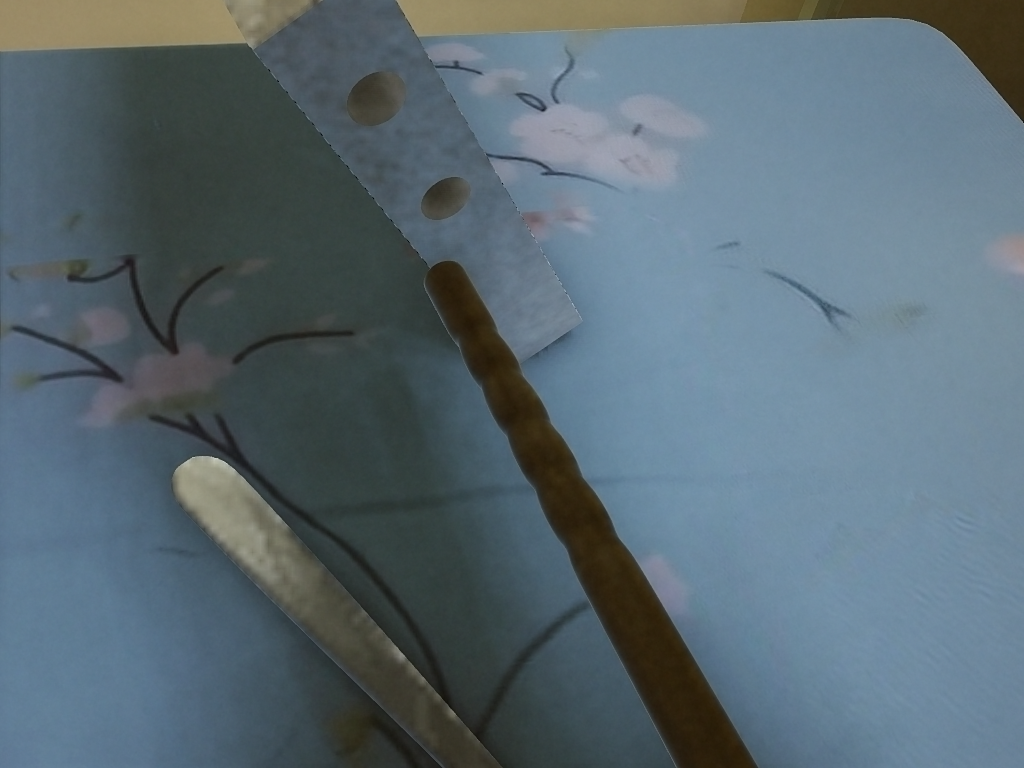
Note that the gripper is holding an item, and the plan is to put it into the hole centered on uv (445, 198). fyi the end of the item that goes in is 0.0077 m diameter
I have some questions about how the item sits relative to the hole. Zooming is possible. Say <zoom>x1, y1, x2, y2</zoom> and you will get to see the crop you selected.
<zoom>350, 130, 650, 430</zoom>
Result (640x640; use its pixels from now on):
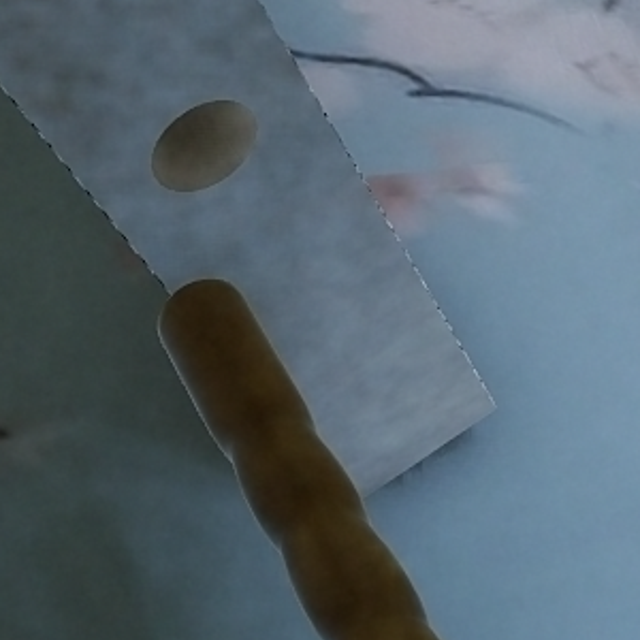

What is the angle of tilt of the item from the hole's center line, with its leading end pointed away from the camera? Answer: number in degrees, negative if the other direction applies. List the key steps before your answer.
If it were straight, the item would be seen about 53° from end-on
It's seen about 40° from end-on
Its tail end leans 53 - 40 = 13° closer to the camera, so its leading end points farther from the camera
Answer: 13

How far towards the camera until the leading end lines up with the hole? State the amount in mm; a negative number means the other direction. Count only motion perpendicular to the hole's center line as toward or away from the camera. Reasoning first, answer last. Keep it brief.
Leading end at (198, 312), hole at (204, 146)
Gap along the axis ≈ 8.9 mm
Pushed straight in, it lands at (154, 240)
Its miss has a component of 51.0 px farther from the camera
Scale that way ≈ 7.78 px/mm
Offset = 51.0 / 7.78 = 6.6 mm
Answer: 6.6

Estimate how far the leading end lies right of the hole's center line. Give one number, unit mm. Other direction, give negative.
-7.8

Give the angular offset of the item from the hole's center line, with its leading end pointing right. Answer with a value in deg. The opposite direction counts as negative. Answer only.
2

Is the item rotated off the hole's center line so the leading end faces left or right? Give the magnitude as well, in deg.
right, 2 degrees
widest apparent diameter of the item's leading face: 94 px
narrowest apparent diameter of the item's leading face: 72 px
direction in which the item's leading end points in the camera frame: [-0.36, -0.64, 0.68]
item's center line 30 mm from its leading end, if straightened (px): (368, 583)
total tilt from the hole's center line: 13 degrees
